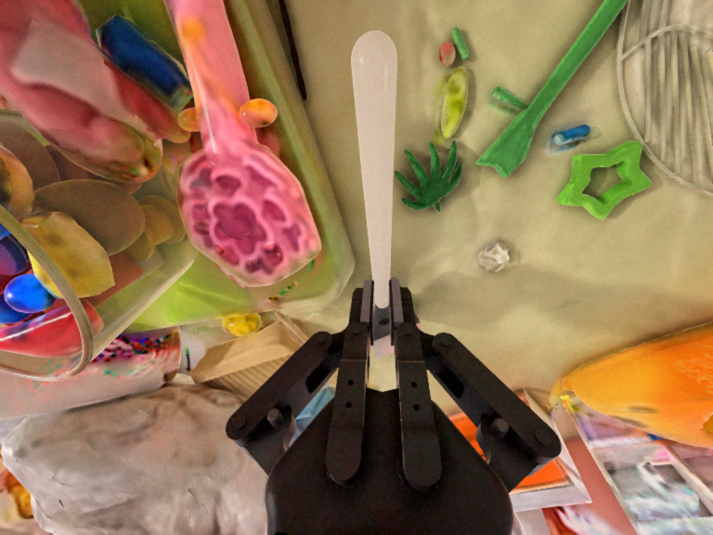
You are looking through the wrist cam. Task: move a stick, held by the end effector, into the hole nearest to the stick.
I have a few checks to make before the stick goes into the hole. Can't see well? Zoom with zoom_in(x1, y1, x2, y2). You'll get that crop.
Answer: zoom_in(350, 250, 450, 350)
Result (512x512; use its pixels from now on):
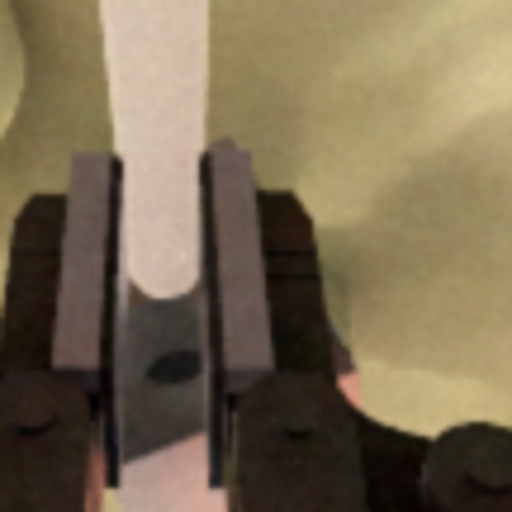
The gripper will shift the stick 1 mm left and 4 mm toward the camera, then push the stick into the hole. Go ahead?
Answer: No. Tilt the stick's tail end 9° left and 20° toward the camera, pivoting on its leading end. Then make that move, and push it straight in.
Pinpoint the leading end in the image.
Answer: (166, 288)
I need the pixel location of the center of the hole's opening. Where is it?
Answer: (170, 337)
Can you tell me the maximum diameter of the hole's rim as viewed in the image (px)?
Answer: 98
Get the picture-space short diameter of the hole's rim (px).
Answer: 90
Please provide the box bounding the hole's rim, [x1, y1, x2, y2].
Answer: [122, 293, 219, 383]
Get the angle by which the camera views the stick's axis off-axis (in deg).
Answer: 47
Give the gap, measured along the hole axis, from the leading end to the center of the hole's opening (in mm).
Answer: 7
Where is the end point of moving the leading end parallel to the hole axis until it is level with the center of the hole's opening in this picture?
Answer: (171, 309)
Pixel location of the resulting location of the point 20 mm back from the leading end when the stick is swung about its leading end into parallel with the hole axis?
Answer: (149, 217)
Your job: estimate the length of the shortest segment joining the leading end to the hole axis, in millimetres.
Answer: 4
